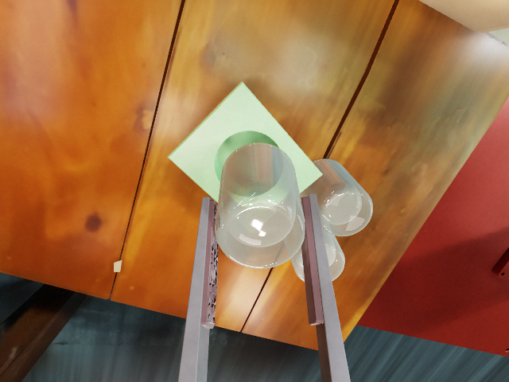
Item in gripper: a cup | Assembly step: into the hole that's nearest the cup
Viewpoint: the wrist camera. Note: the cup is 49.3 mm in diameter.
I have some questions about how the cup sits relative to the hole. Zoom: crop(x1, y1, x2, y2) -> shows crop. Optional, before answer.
crop(160, 120, 330, 290)
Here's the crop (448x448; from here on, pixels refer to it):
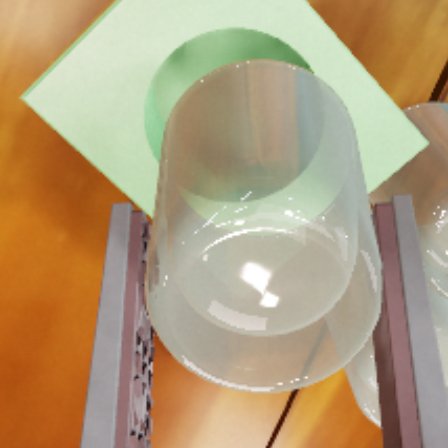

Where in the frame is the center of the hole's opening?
(235, 119)

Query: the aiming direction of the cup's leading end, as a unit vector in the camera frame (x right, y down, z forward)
[0.00, -0.44, 0.90]

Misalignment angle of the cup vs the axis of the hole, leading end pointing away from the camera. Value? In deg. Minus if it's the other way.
-3

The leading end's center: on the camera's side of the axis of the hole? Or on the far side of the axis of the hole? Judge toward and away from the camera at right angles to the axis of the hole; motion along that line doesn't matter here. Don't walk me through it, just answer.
Far side

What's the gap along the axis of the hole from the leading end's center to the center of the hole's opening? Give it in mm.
23.2 mm

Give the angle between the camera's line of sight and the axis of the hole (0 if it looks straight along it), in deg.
17

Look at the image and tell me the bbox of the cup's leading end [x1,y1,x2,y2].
[162, 58, 357, 238]

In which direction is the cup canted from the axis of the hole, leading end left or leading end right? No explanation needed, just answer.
Right

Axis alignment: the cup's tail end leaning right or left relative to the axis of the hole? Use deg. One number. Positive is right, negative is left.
-3

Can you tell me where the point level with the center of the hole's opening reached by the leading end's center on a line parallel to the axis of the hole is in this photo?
(254, 125)

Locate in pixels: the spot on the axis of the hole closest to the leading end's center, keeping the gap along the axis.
(238, 146)

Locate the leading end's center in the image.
(259, 153)

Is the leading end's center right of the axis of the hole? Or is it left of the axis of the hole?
Right

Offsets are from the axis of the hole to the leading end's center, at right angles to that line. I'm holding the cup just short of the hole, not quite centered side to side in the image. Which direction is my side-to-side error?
Rightward.

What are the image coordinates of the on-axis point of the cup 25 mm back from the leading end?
(260, 198)
